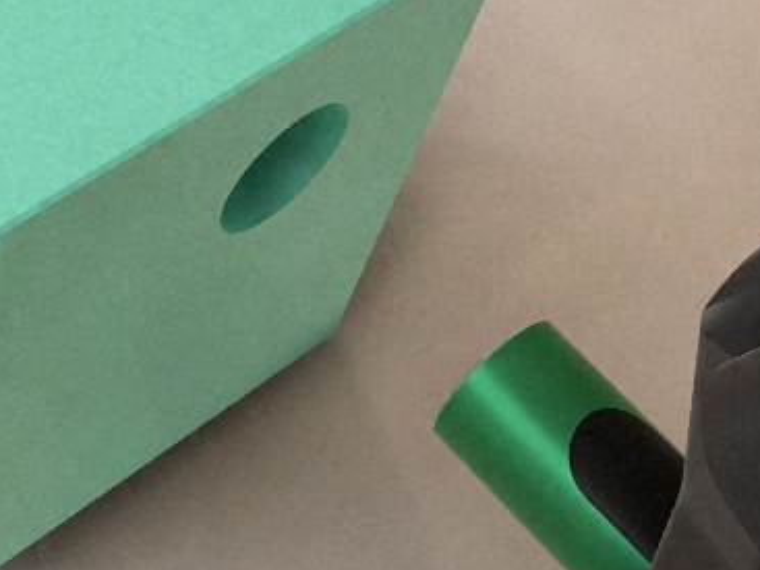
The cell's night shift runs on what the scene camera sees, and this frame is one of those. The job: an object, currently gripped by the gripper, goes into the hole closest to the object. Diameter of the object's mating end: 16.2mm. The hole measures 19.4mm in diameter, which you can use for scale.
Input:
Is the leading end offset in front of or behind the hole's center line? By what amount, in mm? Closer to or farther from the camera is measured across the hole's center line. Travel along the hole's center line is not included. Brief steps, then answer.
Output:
Leading end at x=487, y=373, hole at x=285, y=168
Gap along the axis ≈ 34.4 mm
Pushed straight in, it lands at x=254, y=143
Its miss has a component of 39.6 px toward the viewer
Scale that way ≈ 3.01 px/mm
Offset = 39.6 / 3.01 = 13.2 mm
Answer: in front, 13.2 mm

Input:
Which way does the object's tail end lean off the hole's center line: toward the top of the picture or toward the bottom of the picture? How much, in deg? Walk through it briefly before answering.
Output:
Leading end at x=487, y=373
20 mm back along its center line: x=632, y=520
If it were straight, that would be at x=634, y=518
The difference has a component of 2.9 px toward the bottom of the picture
At about 10.4 px/mm, that's 2.9 / 10.4 = 0.3 mm
Its tail end leans asin(0.3 / 20) = 1° that way, so its leading end points toward the top of the picture
Answer: down, 1 deg
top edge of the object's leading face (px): x=545, y=316
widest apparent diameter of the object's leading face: 161 px
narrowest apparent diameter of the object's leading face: 37 px
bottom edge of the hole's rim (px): x=223, y=231
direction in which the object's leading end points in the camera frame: [-0.63, -0.66, 0.40]
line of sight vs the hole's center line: 72 deg
